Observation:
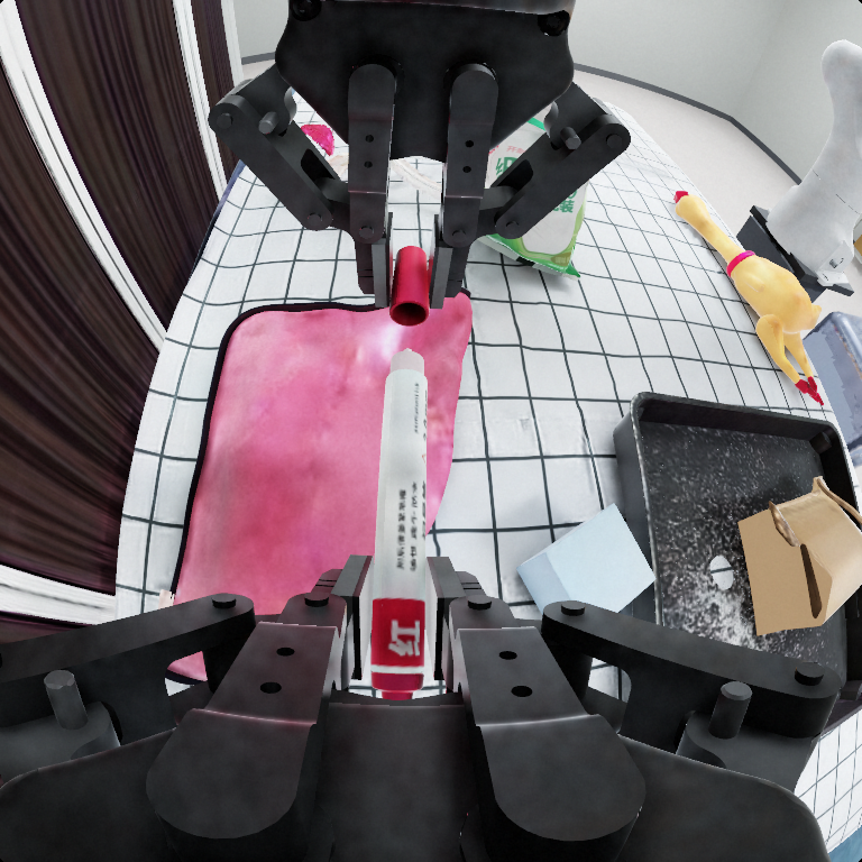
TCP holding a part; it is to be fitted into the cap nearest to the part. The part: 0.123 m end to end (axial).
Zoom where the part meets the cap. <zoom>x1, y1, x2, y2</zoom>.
<zoom>310, 250, 520, 460</zoom>
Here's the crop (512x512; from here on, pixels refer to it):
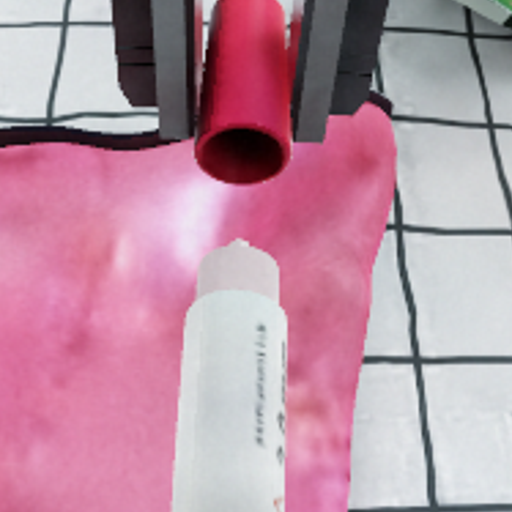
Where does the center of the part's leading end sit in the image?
[239, 241]
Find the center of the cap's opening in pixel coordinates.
[242, 156]
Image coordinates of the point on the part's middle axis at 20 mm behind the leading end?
[235, 344]
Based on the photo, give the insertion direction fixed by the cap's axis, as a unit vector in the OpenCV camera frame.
[-0.01, -0.90, 0.43]
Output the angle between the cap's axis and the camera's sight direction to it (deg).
49
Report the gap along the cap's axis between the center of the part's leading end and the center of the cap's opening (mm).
16.6
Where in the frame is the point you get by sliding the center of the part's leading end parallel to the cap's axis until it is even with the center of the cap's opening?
[242, 163]
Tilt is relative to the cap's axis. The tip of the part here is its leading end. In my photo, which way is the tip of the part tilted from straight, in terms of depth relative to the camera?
Away from the camera
